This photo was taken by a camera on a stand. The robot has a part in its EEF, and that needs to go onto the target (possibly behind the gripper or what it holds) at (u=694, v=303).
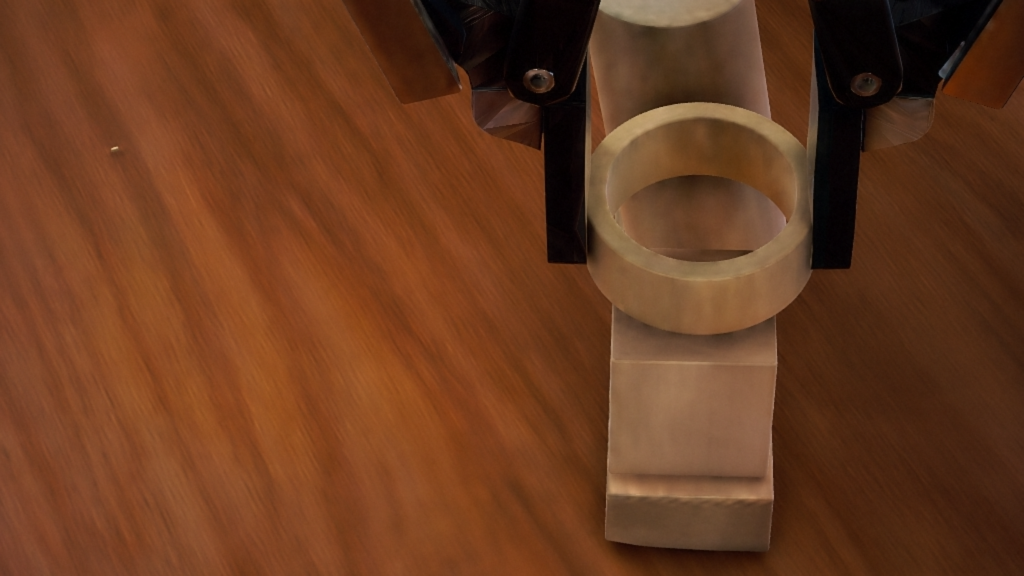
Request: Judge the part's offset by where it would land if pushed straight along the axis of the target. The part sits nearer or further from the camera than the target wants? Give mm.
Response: Further, 9 mm.
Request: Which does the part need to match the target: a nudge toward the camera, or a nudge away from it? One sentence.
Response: It needs a nudge toward the camera.
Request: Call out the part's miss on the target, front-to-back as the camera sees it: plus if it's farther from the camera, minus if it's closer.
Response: +9 mm
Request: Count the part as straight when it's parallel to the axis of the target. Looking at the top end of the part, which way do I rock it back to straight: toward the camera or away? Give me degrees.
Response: Away from the camera, 7°
